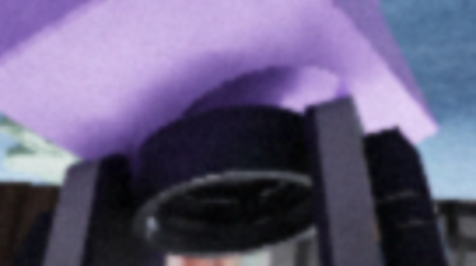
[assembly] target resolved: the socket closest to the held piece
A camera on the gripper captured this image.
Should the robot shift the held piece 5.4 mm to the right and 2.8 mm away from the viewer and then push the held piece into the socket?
Not yet. Tilt the held piece's rear end 10 degrees to the right and 5 degrees toward the viewer, pivoting on its leading end. Then make that move, and slide it straight in.
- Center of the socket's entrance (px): (263, 130)
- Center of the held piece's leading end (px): (231, 150)
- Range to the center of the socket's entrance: 12.8 cm
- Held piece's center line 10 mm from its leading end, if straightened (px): (248, 210)
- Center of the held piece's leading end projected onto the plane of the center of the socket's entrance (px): (226, 131)
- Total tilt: 11 degrees
